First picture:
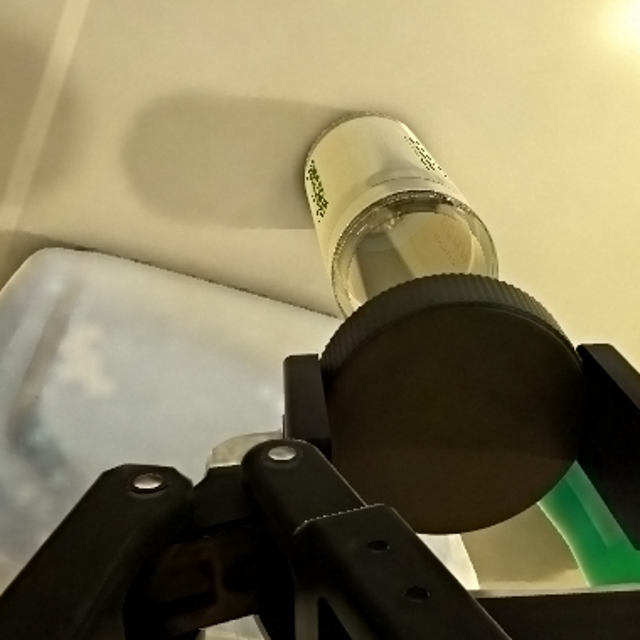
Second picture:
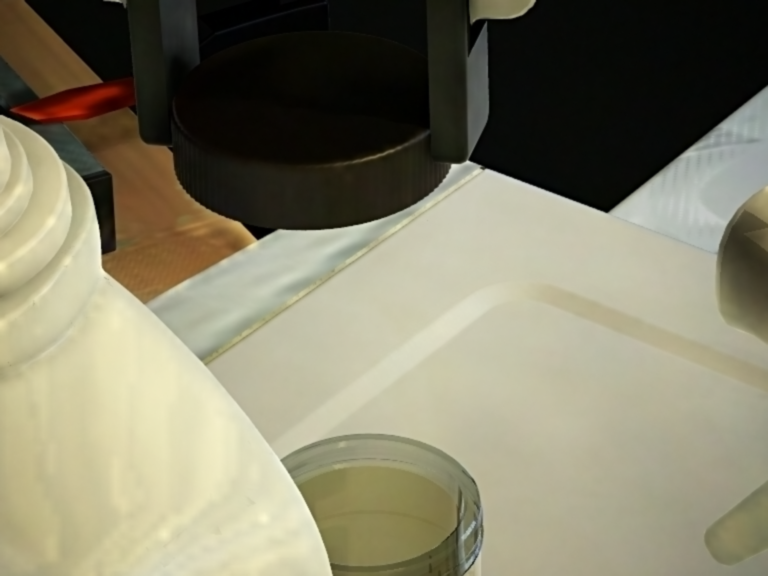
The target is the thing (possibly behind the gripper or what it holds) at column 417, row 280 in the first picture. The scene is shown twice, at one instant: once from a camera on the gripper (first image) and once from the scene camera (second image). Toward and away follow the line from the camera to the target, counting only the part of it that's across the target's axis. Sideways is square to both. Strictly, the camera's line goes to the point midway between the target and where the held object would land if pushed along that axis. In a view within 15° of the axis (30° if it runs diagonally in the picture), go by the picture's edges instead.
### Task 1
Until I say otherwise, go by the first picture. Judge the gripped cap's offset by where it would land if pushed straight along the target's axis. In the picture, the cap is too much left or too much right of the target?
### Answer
Too much left
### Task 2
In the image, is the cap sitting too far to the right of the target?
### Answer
No
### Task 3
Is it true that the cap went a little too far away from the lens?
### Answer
No
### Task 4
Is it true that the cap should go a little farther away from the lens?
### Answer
Yes
